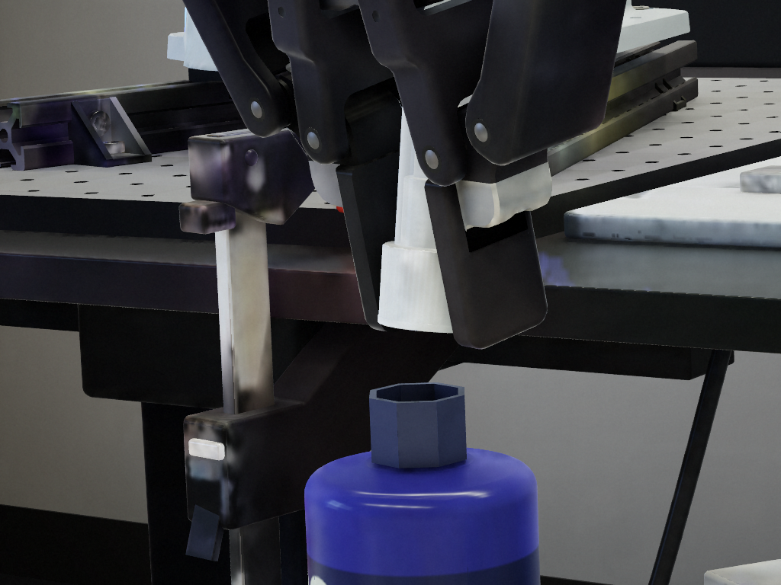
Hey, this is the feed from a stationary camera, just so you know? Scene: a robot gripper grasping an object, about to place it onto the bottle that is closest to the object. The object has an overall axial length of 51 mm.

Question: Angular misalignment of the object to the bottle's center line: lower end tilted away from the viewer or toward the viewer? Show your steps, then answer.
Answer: Lower end at [442, 325]
10 mm back along its center line: [444, 279]
If it were straight, that would be at [440, 279]
The difference has a component of 0.5 px away from the viewer
At about 0.78 px/mm, that's 0.5 / 0.78 = 0.6 mm
Its back end leans asin(0.6 / 10) = 3° that way, so its lower end points toward the viewer
So: Toward
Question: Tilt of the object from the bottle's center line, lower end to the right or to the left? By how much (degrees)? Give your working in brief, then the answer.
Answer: Lower end at [442, 325]
10 mm back along its center line: [444, 279]
If it were straight, that would be at [440, 279]
The difference has a component of 3.9 px to the right
At about 4.66 px/mm, that's 3.9 / 4.66 = 0.8 mm
Its back end leans asin(0.8 / 10) = 5° that way, so its lower end points to the left
So: Left, 5 degrees
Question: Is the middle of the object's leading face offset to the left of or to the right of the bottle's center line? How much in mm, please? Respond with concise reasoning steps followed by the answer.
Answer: Lower end at [442, 325], bottle at [417, 392]
Gap along the axis ≈ 15.2 mm
Pushed straight on, it lands at [444, 394]
Its miss has a component of 27.1 px to the right
Scale that way ≈ 4.62 px/mm
Offset = 27.1 / 4.62 = 5.9 mm
So: Right, 5.9 mm
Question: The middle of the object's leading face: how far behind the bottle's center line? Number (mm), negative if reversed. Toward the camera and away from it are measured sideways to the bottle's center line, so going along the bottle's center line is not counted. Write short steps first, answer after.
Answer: Lower end at [442, 325], bottle at [417, 392]
Gap along the axis ≈ 15.2 mm
Pushed straight on, it lands at [444, 394]
Its miss has a component of 2.9 px toward the viewer
Scale that way ≈ 0.95 px/mm
Offset = 2.9 / 0.95 = 3.1 mm
So: -3.1
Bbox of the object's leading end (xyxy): [377, 317, 506, 333]
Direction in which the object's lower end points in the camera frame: [-0.05, 0.99, 0.10]
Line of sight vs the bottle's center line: 78 degrees
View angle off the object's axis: 83 degrees
